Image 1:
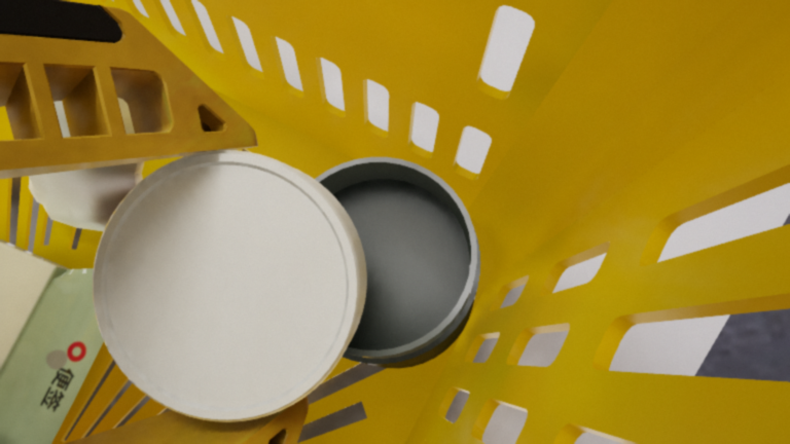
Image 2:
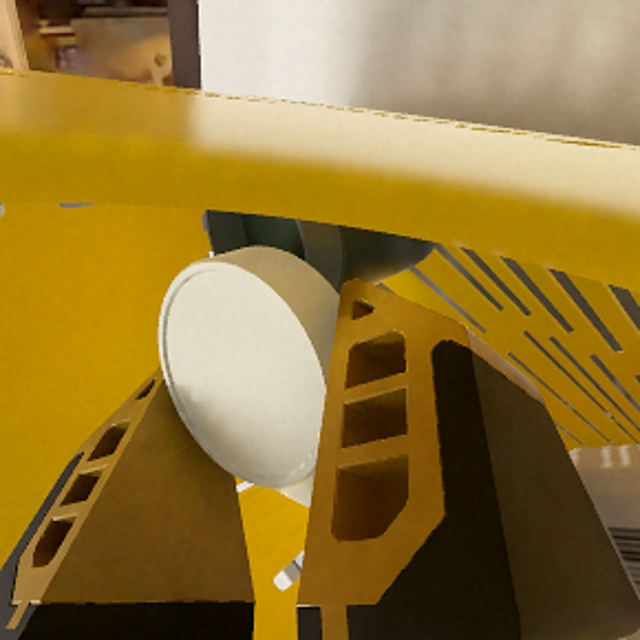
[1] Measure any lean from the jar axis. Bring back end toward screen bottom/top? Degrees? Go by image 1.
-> Toward screen top, 15°

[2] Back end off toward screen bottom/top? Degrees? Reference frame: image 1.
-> Toward screen bottom, 15°

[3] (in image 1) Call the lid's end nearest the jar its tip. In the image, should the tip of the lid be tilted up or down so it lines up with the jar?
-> down

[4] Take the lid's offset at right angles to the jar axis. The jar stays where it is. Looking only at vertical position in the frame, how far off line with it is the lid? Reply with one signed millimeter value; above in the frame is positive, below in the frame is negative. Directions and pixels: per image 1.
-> -7.6 mm

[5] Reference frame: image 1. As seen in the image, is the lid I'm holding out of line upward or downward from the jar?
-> downward

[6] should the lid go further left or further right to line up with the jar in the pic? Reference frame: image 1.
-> further right

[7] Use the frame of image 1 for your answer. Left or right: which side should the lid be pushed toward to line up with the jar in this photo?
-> right

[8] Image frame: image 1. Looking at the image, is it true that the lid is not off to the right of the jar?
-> Yes

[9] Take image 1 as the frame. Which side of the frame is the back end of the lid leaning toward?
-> Right

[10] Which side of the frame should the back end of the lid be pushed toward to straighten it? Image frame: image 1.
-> Left

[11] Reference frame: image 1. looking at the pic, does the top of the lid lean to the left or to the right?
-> right
